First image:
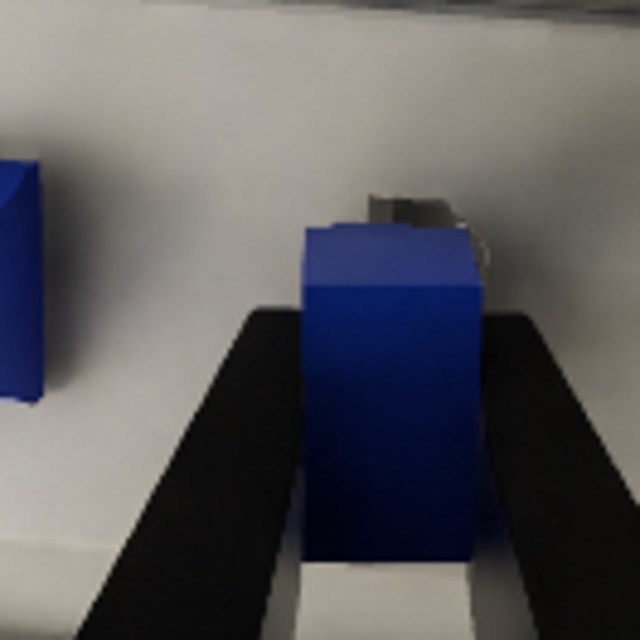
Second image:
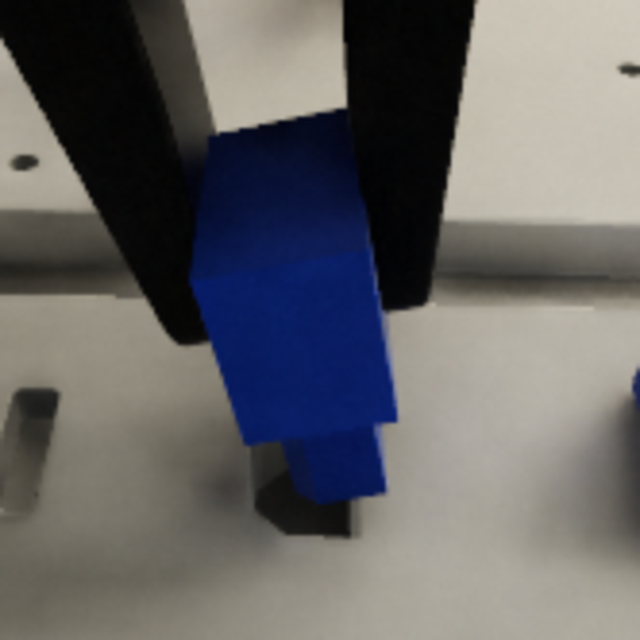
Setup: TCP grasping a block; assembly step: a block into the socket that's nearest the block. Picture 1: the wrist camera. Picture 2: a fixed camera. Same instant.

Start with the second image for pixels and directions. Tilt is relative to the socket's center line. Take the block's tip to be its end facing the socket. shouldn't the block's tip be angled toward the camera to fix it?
no

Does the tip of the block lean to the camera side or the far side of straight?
It leans to the camera side, by 1.7°.

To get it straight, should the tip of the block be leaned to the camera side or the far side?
Lean it 1.7° to the far side.

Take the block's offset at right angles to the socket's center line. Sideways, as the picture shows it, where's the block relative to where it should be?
Too far right

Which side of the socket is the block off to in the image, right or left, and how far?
Right, 3.0 mm

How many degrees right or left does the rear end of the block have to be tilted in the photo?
12.9° right.

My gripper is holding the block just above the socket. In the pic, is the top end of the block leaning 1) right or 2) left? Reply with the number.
2
